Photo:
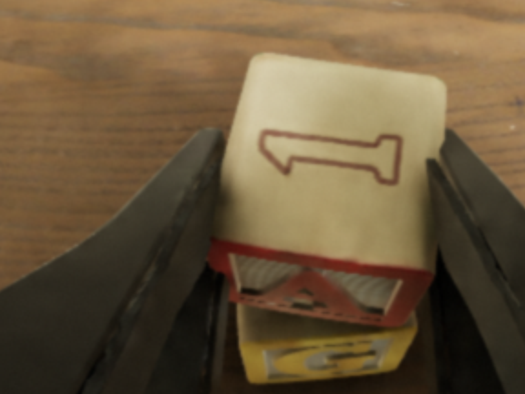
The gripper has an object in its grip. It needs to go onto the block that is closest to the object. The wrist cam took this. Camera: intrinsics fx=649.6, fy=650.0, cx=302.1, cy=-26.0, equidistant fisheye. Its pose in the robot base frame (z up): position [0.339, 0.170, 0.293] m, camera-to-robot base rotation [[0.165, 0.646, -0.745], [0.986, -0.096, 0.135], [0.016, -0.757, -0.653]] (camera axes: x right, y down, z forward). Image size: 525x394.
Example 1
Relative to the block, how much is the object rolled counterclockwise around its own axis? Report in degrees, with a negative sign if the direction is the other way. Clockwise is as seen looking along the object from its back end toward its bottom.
-15
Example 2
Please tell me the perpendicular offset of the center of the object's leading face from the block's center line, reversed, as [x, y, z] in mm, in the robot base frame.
[2.5, -1.0, 0.0]
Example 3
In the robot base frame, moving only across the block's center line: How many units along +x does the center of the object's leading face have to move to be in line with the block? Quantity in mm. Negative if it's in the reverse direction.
2.5
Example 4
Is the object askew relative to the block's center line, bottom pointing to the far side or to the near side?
far side
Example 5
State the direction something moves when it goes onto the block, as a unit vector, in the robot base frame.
[0.00, 0.00, -1.00]
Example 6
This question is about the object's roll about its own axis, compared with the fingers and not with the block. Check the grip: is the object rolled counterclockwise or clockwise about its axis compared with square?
clockwise
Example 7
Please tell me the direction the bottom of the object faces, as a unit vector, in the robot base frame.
[-0.08, 0.01, -1.00]
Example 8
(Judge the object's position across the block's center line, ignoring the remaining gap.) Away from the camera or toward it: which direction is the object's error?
Away from the camera.
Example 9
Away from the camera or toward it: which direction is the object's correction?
Toward the camera.
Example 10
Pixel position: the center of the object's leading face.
[325, 234]
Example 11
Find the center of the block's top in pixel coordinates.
[320, 257]
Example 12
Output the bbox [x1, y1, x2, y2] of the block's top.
[234, 177, 418, 345]
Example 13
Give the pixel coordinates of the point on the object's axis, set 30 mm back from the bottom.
[335, 152]
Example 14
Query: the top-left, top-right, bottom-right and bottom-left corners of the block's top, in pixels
[234, 189], [387, 177], [418, 328], [241, 345]
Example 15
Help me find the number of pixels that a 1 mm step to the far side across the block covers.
5.1
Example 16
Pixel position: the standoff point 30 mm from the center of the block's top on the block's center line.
[329, 168]
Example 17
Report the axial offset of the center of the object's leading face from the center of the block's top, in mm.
4.0 mm
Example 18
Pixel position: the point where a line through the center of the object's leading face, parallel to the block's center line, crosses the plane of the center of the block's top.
[324, 244]
